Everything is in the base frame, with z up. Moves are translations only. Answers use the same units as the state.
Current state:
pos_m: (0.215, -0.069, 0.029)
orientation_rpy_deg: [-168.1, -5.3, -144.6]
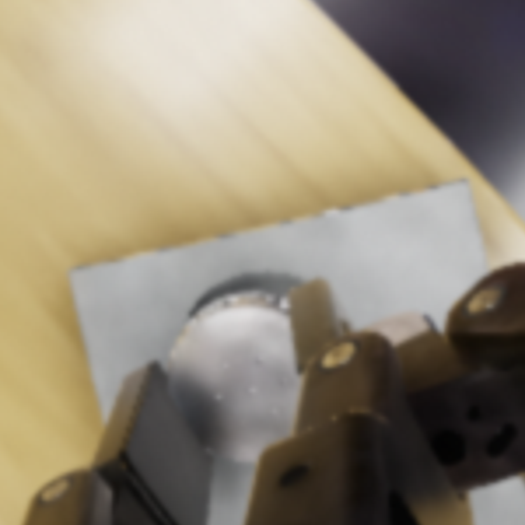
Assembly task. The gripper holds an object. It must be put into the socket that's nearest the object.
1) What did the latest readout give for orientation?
[-168.1, -5.3, -144.6]
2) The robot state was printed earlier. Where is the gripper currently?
(0.215, -0.069, 0.029)
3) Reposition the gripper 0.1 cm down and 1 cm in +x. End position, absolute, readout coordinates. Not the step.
(0.225, -0.069, 0.028)
